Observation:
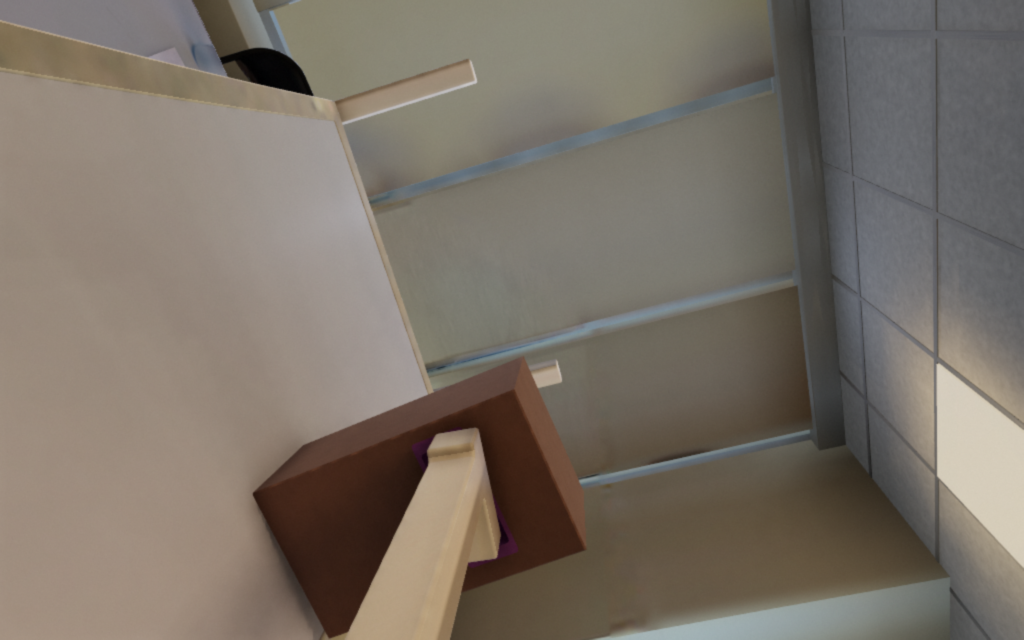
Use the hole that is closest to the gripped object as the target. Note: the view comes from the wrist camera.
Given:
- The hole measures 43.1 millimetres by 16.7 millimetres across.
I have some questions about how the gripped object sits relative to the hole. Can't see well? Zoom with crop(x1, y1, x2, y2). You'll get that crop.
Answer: crop(320, 320, 640, 640)
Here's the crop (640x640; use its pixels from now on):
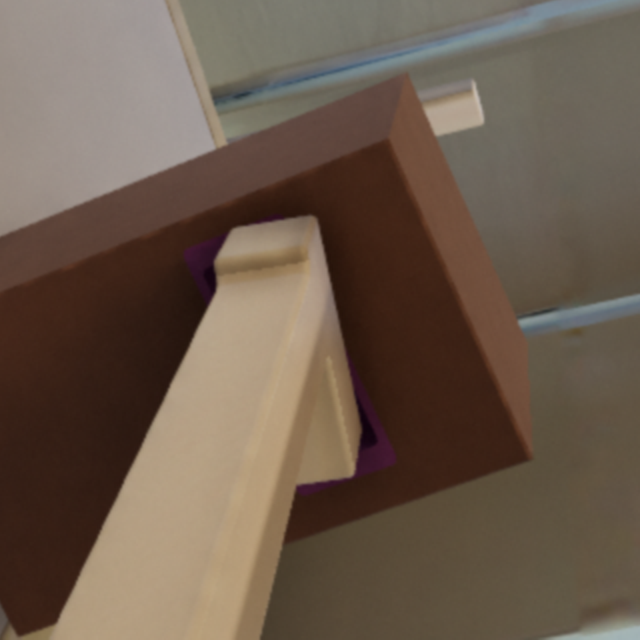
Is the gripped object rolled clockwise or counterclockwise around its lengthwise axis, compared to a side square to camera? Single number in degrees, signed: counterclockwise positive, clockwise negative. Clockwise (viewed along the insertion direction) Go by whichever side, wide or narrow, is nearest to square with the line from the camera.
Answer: 27
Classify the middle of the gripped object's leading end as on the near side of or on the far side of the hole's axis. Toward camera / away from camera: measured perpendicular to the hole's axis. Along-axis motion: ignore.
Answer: near side
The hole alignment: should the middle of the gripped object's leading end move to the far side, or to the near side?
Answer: far side
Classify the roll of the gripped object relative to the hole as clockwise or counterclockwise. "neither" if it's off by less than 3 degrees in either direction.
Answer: clockwise
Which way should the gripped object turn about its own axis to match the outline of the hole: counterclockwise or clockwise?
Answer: counterclockwise
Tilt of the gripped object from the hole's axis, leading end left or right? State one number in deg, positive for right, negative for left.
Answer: -1
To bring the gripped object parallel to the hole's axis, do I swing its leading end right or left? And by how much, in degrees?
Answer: right, 1 degree
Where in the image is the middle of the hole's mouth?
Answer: x=290, y=357
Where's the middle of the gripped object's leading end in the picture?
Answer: x=297, y=329
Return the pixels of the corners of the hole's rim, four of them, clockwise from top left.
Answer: x=200, y=270, x=283, y=238, x=380, y=443, x=298, y=472
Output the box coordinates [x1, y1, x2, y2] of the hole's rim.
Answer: [200, 238, 380, 472]
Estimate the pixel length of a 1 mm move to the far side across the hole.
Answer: 5.0
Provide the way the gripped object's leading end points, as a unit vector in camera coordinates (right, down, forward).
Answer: [0.07, -0.19, 0.98]
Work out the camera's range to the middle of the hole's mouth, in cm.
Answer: 23.7 cm
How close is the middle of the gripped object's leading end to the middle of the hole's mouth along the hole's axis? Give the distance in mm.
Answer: 1.7 mm
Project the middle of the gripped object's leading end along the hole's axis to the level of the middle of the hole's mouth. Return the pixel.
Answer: x=298, y=325
